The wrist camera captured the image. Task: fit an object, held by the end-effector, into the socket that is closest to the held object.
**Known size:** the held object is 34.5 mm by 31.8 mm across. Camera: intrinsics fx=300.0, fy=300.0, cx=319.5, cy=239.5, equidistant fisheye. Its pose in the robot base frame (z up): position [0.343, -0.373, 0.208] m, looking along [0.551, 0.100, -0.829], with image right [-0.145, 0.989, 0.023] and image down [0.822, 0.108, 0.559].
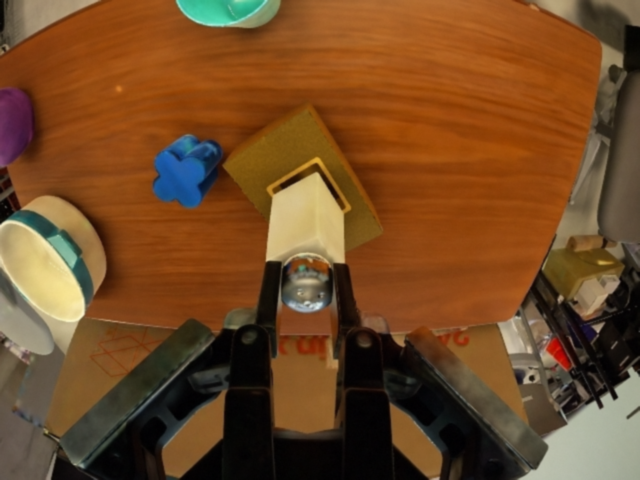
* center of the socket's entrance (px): (309, 198)
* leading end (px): (308, 204)
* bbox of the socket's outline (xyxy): [270, 161, 347, 231]
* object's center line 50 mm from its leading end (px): (307, 258)
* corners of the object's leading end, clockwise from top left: (271, 194), (317, 170), (344, 213), (301, 234)
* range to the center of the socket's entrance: 18.5 cm
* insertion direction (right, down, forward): [-0.02, -0.56, 0.83]
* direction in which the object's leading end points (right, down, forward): [-0.02, -0.61, 0.79]
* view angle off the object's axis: 31°
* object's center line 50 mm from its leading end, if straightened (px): (307, 252)

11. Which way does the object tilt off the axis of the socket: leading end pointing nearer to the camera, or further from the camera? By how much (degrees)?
nearer, 4°

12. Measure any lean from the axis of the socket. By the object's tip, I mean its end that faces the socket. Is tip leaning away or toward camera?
toward

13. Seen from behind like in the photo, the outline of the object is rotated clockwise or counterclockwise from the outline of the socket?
clockwise

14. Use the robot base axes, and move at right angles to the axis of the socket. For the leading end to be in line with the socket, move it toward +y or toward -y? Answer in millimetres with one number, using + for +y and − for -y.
0.0

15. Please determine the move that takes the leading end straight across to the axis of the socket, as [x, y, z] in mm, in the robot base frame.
[-2.8, 0.0, 0.0]

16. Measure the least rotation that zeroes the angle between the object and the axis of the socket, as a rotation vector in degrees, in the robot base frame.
[0, -4, 0]

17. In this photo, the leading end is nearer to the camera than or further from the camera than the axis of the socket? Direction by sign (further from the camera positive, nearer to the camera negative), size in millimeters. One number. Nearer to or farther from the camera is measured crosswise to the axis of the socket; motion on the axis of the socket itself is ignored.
2.8

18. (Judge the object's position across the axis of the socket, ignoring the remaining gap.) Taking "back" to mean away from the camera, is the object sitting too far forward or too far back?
too far back

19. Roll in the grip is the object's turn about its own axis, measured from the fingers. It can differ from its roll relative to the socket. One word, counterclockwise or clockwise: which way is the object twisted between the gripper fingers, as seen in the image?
counterclockwise

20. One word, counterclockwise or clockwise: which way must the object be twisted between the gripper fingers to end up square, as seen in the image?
clockwise

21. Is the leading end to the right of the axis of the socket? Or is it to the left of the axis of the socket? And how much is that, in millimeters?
left, 0.3 mm

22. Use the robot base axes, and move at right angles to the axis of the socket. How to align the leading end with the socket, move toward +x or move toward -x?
-x
